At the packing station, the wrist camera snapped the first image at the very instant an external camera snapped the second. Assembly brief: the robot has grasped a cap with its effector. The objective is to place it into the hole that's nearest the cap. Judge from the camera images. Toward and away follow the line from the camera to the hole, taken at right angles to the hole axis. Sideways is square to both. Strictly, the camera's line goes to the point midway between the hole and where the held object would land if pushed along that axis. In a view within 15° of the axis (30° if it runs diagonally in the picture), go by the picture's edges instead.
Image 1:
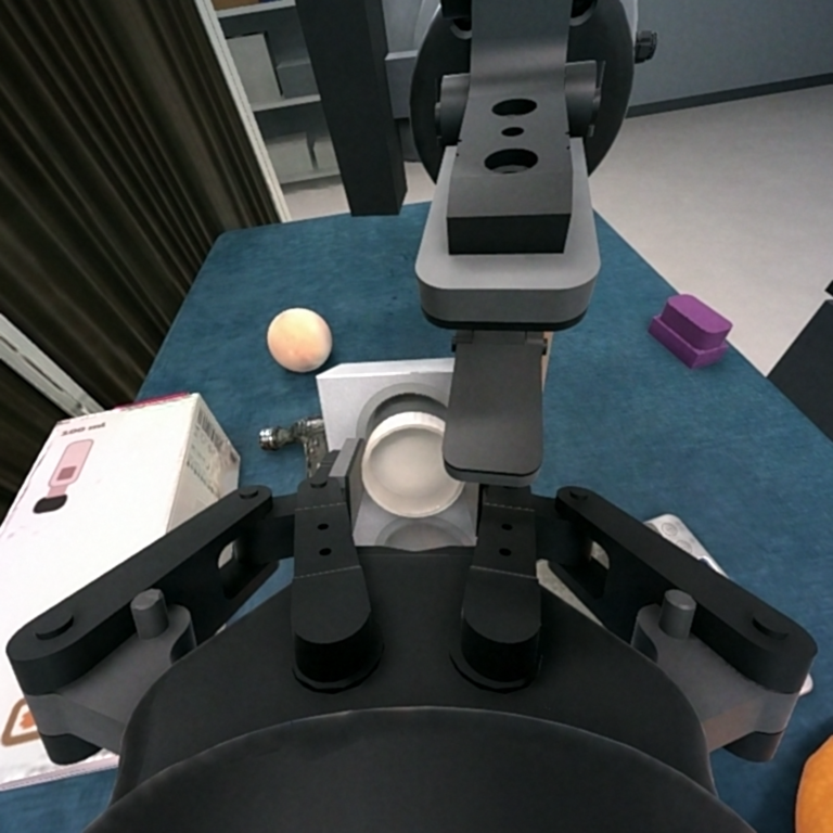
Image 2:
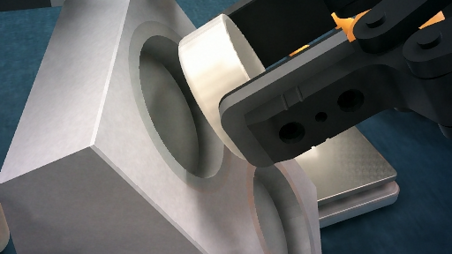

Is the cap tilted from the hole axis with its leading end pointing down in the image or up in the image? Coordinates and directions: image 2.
down
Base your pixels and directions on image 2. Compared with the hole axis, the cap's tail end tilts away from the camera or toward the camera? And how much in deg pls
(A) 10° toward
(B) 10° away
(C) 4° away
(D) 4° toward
B
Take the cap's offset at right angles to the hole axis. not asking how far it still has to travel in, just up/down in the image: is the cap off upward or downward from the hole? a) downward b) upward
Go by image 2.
a
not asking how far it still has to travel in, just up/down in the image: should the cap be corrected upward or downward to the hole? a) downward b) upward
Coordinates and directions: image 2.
b
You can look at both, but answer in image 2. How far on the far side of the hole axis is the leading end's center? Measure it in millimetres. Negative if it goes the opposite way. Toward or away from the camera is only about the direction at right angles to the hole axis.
3.4
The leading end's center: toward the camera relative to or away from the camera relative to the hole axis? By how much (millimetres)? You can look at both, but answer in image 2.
away, 3.4 mm
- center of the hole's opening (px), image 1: x=413, y=441
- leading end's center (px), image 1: x=414, y=456
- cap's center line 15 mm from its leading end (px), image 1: x=413, y=472
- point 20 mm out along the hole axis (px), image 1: x=402, y=460
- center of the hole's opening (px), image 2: x=185, y=105
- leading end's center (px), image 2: x=213, y=101
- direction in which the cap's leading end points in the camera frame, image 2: [-0.85, 0.47, 0.22]
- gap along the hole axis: 7.3 mm
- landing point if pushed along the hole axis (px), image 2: x=192, y=109
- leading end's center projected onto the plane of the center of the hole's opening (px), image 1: x=417, y=449
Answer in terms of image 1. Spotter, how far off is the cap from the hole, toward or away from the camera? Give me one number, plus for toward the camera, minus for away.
-2.2 mm
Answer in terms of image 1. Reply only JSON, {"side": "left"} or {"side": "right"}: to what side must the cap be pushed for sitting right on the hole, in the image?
{"side": "left"}
